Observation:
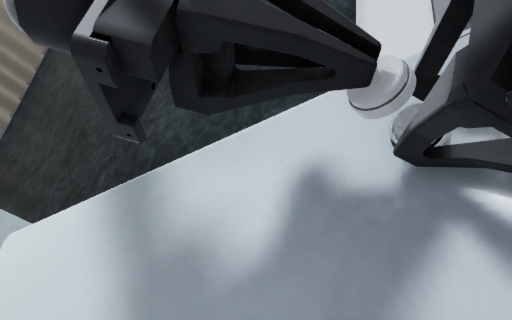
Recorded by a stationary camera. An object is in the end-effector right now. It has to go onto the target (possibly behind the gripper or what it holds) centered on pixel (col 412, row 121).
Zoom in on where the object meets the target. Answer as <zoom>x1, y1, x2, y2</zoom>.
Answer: <zoom>350, 40, 500, 190</zoom>
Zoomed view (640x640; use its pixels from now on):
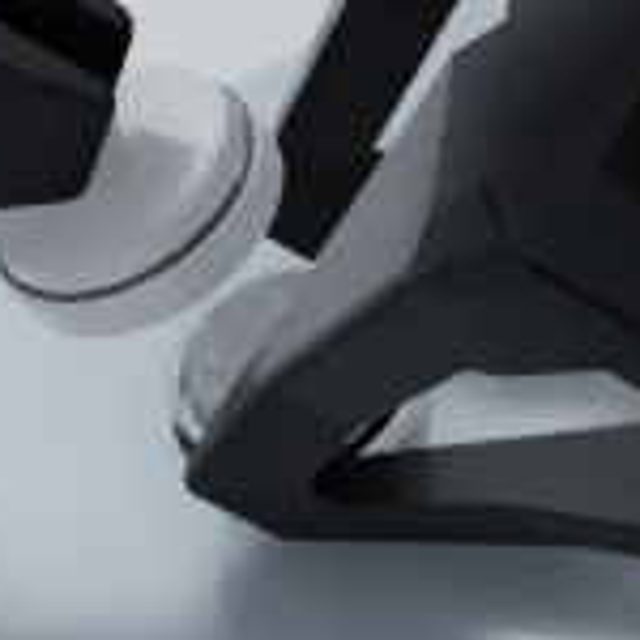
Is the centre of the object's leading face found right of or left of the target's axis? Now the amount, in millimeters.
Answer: left, 1.9 mm
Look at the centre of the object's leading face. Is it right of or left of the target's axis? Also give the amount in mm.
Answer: left, 1.9 mm
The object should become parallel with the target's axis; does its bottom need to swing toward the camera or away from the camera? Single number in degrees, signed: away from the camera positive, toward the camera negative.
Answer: 1
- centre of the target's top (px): [268, 349]
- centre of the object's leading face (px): [145, 223]
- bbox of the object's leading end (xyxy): [15, 109, 284, 341]
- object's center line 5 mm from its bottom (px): [122, 192]
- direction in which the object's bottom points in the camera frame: [0.61, 0.53, 0.59]
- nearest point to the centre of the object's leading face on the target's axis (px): [158, 208]
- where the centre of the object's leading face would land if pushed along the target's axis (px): [255, 362]
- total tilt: 2°
